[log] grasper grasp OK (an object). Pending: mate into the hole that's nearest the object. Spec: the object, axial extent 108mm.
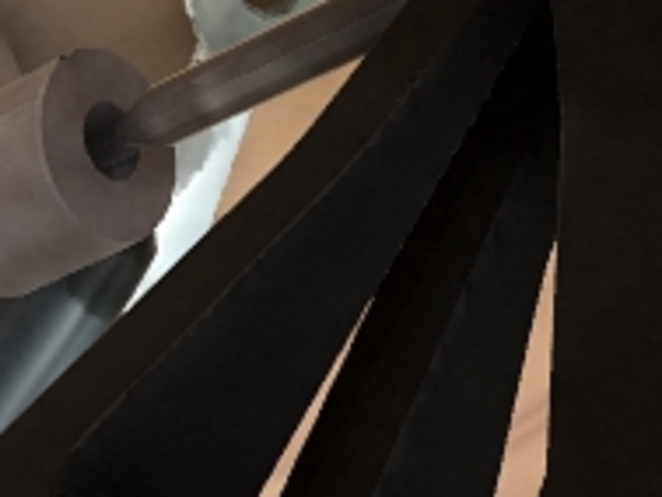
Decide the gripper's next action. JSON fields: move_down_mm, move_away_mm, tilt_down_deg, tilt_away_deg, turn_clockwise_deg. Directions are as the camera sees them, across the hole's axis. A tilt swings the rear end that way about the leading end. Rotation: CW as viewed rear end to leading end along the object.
{"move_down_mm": 0.0, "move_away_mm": 0.0, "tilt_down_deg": 0, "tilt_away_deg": 4, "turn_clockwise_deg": 0}
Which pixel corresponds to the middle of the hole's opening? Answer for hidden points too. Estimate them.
(112, 140)
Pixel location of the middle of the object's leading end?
(125, 133)
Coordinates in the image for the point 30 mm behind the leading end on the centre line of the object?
(330, 30)
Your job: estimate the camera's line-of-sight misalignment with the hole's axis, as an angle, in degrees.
51.4°
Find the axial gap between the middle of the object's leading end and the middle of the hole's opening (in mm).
2.0 mm
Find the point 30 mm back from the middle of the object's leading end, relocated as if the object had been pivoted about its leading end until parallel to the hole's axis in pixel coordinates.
(339, 27)
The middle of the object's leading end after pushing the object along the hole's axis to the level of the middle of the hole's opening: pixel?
(111, 140)
